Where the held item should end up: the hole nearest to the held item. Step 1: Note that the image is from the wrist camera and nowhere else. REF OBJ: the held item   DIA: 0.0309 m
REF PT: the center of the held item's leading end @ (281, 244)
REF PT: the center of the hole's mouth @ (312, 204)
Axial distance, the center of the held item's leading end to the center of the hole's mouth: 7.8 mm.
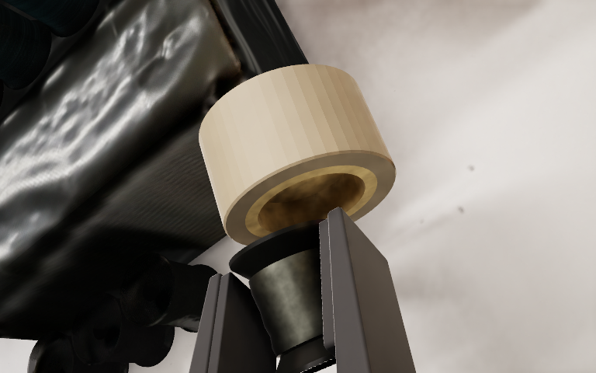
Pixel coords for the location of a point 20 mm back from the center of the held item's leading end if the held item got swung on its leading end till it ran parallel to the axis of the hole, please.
(304, 312)

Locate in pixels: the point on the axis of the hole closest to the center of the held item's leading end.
(321, 229)

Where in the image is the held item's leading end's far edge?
(287, 256)

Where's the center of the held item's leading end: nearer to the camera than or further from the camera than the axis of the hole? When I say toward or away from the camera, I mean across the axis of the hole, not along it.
further

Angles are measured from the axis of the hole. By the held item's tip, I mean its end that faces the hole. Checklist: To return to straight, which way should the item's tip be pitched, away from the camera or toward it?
The tip should be pitched 9° away from the camera.

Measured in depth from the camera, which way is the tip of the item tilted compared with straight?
Toward the camera

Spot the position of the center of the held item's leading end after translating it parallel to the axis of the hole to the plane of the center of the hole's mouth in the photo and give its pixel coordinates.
(273, 220)

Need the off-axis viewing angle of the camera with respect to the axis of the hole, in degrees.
65

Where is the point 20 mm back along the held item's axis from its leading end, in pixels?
(309, 312)

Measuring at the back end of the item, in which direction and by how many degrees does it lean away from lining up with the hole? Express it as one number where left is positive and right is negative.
-3°

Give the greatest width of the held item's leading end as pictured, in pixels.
113

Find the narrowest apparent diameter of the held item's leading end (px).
28

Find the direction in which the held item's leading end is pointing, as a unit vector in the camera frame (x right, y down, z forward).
[-0.37, -0.87, 0.31]

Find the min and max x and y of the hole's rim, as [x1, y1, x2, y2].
[257, 173, 365, 232]
